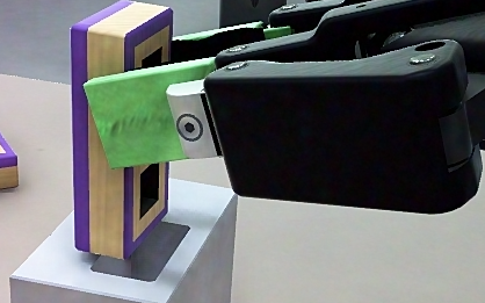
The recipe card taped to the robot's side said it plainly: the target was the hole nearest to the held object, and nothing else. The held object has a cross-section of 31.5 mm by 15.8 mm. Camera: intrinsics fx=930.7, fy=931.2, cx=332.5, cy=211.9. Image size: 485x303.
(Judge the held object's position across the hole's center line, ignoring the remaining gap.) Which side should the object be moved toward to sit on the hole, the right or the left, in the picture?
right

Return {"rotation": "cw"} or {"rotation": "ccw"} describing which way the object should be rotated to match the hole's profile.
{"rotation": "ccw"}

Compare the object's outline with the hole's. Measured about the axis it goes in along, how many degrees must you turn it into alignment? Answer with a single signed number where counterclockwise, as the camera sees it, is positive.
+3 degrees

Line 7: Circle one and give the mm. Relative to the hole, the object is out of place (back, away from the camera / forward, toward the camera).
Back, away from the camera, 4.2 mm

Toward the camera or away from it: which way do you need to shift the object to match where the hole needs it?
Toward
